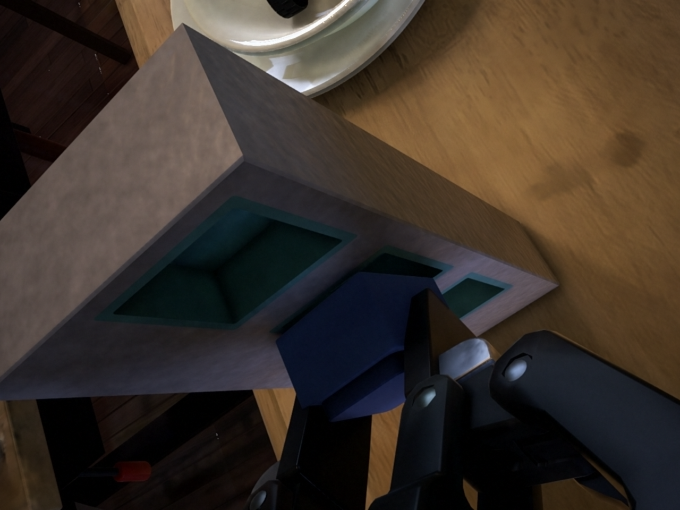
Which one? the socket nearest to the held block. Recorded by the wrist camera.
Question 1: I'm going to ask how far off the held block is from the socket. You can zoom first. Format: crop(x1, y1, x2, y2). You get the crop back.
crop(200, 140, 560, 500)
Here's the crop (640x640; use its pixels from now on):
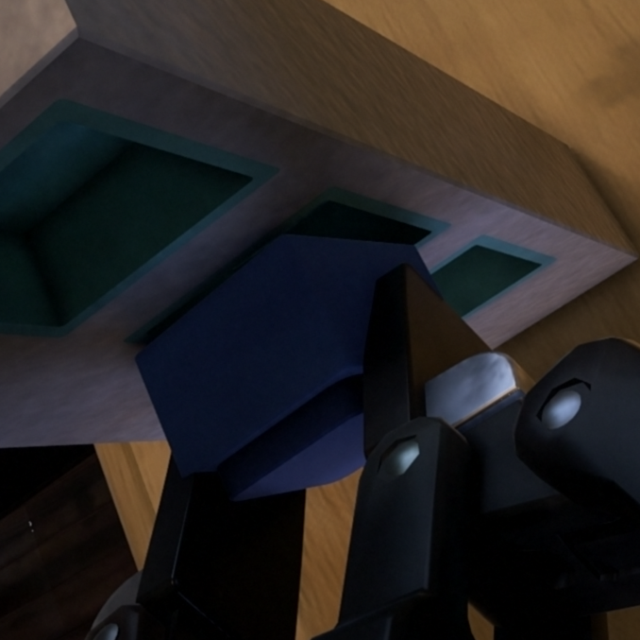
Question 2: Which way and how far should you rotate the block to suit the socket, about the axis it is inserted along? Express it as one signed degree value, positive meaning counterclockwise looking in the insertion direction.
-8.0°
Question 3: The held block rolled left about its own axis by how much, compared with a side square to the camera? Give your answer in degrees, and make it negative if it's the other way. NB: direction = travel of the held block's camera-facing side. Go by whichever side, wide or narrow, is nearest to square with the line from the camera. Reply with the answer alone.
+34.1
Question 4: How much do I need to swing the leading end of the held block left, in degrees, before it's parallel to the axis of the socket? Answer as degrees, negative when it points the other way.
+0.7
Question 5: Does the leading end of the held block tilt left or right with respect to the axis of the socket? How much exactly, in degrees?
Right, 0.7°
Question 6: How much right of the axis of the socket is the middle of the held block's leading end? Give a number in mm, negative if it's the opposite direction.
-3.5
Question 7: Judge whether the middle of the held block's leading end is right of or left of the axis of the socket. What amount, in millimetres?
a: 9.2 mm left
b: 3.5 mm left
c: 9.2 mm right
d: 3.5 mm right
b
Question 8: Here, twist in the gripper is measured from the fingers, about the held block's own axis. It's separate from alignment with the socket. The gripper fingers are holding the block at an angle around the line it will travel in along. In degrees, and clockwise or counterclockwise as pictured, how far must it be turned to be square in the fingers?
8.6 degrees, clockwise
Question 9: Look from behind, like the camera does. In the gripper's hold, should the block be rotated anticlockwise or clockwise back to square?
It should be rotated clockwise by 8.6 degrees.
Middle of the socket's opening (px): (295, 280)
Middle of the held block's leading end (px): (277, 298)
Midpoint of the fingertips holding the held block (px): (335, 386)
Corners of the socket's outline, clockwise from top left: (144, 333), (326, 199), (433, 231), (270, 344)
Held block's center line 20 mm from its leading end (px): (336, 424)
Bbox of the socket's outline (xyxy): [144, 199, 433, 344]
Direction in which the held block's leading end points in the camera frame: [-0.39, -0.82, 0.41]
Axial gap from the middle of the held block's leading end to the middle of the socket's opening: 1.4 mm
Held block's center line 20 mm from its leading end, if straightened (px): (338, 424)
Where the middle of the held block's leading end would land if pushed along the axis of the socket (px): (272, 290)
